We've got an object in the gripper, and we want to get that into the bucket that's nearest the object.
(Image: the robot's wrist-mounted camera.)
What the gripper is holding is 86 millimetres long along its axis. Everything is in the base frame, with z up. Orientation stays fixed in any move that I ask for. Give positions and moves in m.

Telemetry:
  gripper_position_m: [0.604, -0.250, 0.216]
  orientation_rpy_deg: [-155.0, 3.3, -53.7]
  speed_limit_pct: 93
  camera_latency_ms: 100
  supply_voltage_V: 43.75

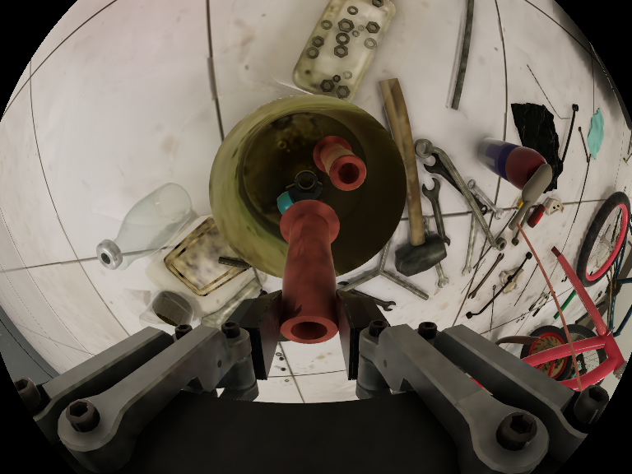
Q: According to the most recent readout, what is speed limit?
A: 93%
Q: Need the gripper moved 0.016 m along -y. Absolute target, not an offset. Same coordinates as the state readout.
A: [0.604, -0.266, 0.216]
